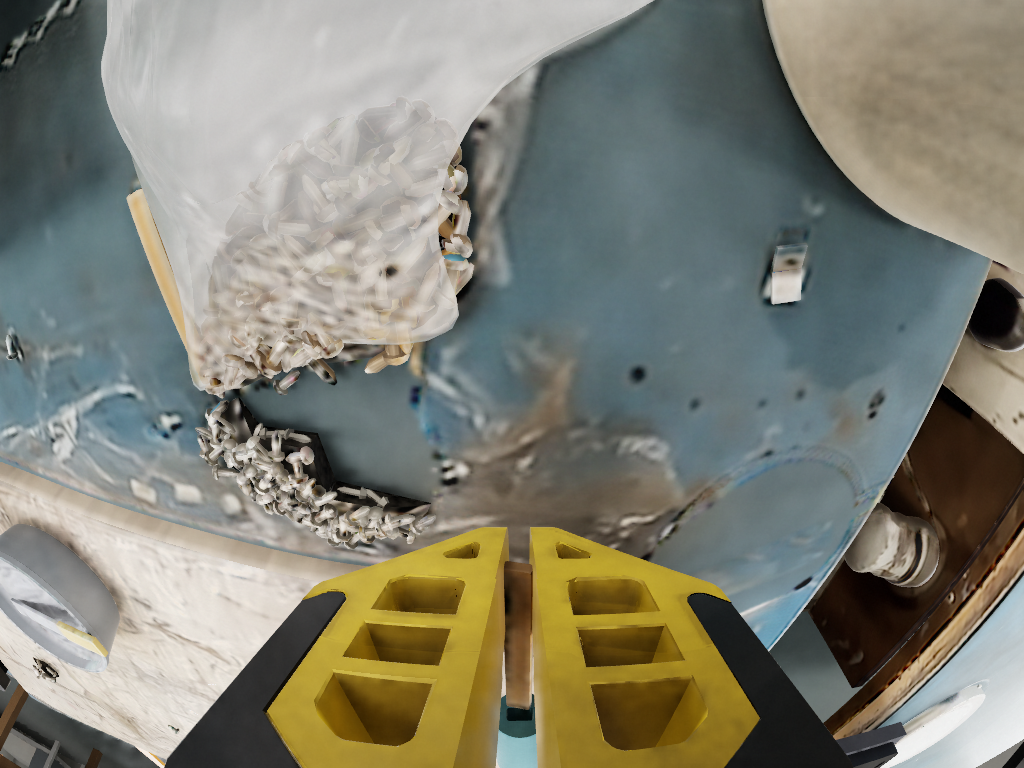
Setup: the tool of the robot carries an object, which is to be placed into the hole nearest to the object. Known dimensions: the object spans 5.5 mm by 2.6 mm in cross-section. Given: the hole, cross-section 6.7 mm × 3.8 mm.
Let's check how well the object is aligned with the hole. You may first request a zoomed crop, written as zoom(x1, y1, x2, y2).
zoom(420, 598, 590, 768)
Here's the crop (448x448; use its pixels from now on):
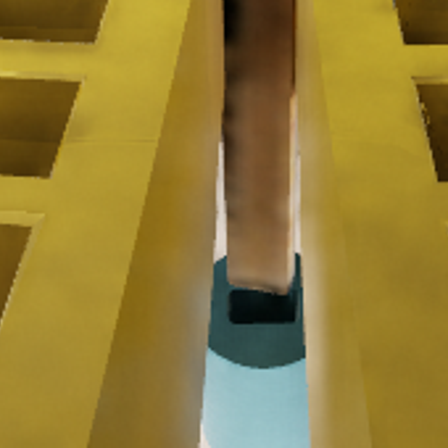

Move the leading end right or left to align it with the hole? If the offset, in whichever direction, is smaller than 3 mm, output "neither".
neither

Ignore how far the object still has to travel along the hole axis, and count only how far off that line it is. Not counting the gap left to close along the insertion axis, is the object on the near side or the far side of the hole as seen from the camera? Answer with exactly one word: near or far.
near

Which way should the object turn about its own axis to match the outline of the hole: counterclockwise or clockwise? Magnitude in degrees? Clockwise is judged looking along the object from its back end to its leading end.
13.4° counterclockwise

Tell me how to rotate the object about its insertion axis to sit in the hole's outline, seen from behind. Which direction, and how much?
Counterclockwise, 13.4 degrees

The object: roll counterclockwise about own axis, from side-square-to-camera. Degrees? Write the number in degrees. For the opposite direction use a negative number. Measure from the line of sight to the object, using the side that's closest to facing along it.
-12.9

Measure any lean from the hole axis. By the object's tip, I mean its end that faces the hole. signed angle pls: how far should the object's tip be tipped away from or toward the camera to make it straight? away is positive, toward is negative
+4.6°

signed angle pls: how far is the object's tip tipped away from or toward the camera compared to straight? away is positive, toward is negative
-4.6°

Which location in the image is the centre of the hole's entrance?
[263, 306]

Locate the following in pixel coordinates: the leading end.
[260, 281]

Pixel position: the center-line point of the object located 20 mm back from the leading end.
[259, 149]

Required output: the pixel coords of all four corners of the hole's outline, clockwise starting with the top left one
[227, 289], [299, 288], [300, 322], [227, 324]

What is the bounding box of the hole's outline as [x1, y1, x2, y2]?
[227, 288, 300, 324]

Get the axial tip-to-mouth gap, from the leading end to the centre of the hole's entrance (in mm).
9.6

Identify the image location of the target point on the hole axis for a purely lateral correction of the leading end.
[263, 260]

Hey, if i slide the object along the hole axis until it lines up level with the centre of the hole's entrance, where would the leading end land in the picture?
[261, 325]

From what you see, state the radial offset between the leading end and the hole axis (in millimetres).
2.1
